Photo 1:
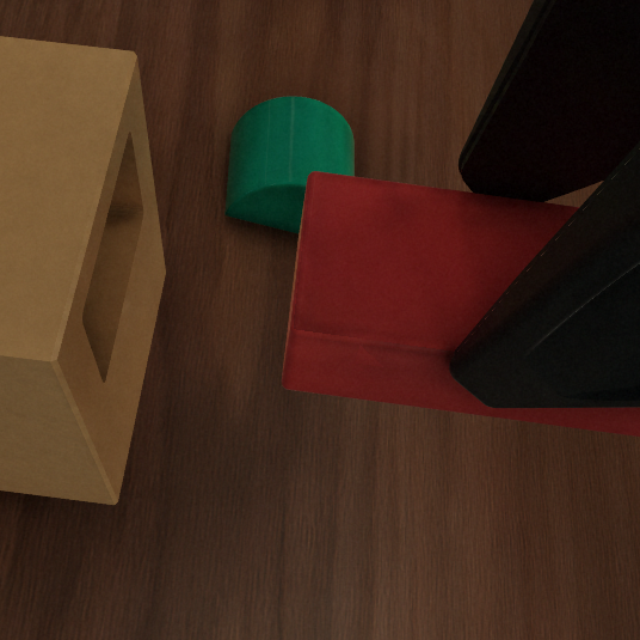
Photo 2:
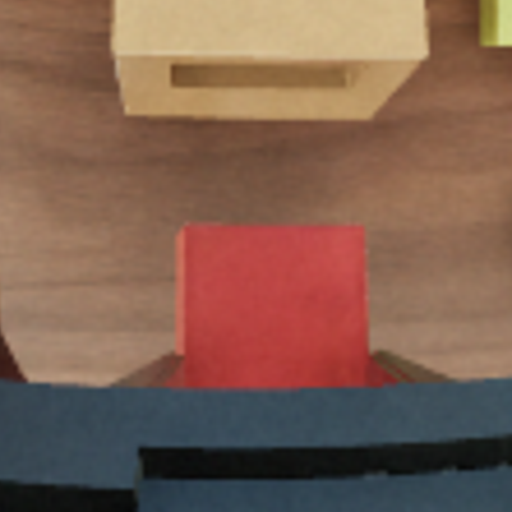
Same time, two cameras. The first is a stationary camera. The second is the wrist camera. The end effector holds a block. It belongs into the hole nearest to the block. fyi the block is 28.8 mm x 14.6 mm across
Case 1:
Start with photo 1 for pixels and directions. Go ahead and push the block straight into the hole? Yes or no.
No. Twist the block 4° anticlockwise, as seen from its rear end. Then guide it straight in.
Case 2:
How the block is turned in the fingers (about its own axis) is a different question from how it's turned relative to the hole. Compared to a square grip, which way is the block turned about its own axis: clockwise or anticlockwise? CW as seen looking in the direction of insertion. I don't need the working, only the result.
Clockwise
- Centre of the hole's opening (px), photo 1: [116, 258]
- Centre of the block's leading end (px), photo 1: [293, 278]
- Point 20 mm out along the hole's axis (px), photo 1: [257, 275]
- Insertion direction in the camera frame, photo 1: [-0.99, -0.13, 0.02]
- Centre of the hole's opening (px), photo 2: [265, 77]
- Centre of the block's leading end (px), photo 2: [269, 226]
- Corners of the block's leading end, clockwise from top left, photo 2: [176, 228], [184, 223], [367, 222], [345, 228]
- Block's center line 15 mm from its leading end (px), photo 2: [270, 318]
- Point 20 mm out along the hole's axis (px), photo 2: [266, 196]
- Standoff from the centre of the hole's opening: 25.0 mm
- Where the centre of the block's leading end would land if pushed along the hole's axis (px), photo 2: [268, 77]
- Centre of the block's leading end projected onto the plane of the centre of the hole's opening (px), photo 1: [117, 257]
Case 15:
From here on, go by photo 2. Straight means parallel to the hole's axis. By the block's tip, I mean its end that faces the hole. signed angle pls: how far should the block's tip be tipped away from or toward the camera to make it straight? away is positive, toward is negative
+2°
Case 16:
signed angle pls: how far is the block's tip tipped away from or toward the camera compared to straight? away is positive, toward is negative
-2°
